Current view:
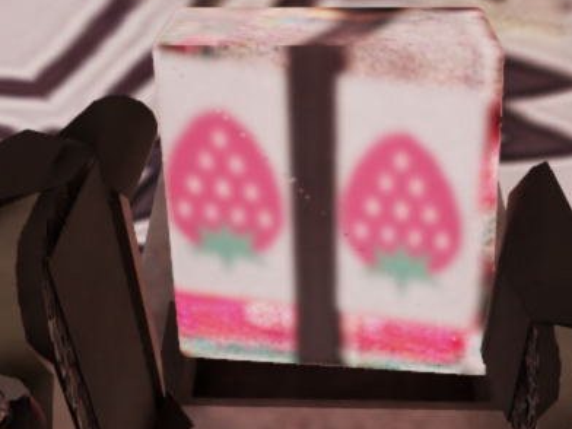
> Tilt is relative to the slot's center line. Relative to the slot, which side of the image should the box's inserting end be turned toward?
Right
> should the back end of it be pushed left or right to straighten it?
left
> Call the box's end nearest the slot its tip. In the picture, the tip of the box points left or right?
left
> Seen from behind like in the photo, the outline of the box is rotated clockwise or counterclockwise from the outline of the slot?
clockwise
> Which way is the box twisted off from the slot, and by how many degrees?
Clockwise, 2°
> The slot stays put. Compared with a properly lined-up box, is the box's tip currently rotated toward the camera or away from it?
The tip is rotated 16° toward the camera.
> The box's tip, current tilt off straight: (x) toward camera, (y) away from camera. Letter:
x
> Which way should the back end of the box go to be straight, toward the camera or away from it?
Toward the camera, by 16°.
